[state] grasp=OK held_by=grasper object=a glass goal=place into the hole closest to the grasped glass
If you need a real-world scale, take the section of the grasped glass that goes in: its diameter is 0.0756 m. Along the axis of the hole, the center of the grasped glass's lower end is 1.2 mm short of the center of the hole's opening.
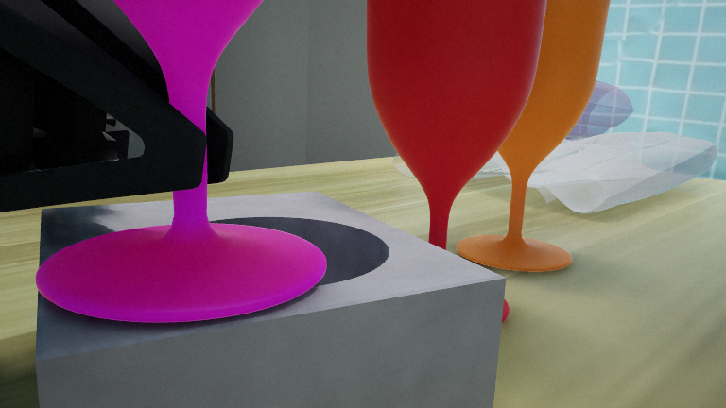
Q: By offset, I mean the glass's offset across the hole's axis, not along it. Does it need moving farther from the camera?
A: Yes.

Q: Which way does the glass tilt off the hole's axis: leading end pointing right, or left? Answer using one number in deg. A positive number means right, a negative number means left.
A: -0.2

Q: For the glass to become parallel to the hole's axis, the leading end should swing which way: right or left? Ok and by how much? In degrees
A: right, 0.2°
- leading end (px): (191, 266)
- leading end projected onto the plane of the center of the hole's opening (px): (191, 270)
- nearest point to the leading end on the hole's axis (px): (268, 242)
